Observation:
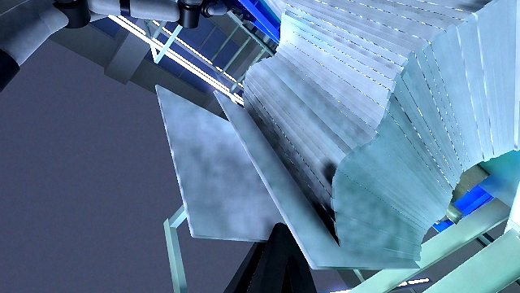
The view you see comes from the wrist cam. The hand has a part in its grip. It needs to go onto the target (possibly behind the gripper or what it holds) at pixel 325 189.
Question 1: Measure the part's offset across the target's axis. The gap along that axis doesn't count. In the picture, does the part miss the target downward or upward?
It misses upward in the picture.
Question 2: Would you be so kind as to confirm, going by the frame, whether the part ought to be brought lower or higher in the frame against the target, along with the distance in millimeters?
Lower, 35.1 mm
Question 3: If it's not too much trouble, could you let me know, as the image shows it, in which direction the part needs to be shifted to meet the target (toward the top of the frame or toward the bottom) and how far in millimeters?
Toward the bottom of the frame, 35.1 mm
